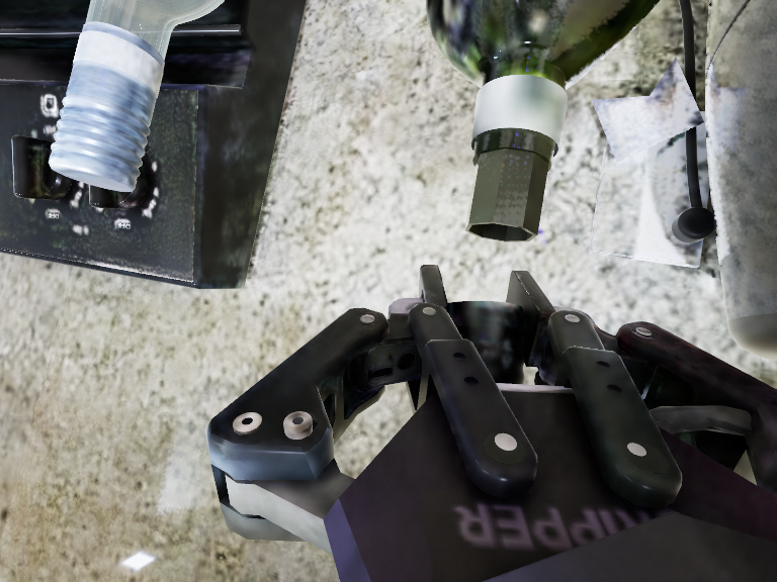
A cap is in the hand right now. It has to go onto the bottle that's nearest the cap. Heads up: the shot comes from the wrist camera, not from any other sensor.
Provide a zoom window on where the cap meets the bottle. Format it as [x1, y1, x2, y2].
[410, 190, 600, 380]
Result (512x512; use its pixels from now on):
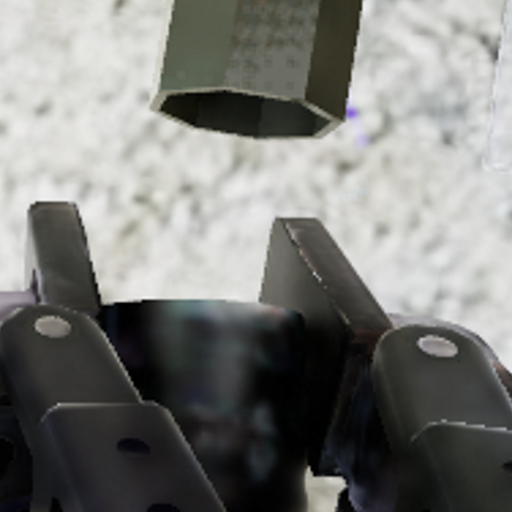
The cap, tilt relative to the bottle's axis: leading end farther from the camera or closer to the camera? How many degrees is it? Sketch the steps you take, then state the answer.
If it were straight, the cap would be seen about 85° from end-on
It's seen about 80° from end-on
Its rear end leans 85 - 80 = 5° closer to the camera, so its leading end points farther from the camera
=> 5° farther
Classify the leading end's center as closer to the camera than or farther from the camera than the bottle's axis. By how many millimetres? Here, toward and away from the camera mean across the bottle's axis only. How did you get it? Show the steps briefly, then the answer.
Leading end at (187, 319), bottle at (242, 115)
Gap along the axis ≈ 27.1 mm
Pushed straight on, it lands at (219, 128)
Its miss has a component of 15.2 px farther from the camera
Scale that way ≈ 1.86 px/mm
Offset = 15.2 / 1.86 = 8.2 mm
=> 8.2 mm farther
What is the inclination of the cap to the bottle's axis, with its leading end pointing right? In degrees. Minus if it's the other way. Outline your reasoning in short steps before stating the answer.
Leading end at (187, 319)
10 mm back along its center line: (187, 391)
If it were straight, that would be at (175, 391)
The difference has a component of 12.1 px right
At about 7.52 px/mm, that's 12.1 / 7.52 = 1.6 mm
Its rear end leans asin(1.6 / 10) = 9° that way, so its leading end points left
=> -9
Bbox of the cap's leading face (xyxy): [74, 298, 304, 336]
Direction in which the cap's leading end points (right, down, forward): [0.04, -0.98, 0.20]
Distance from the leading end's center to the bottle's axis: 8.6 mm
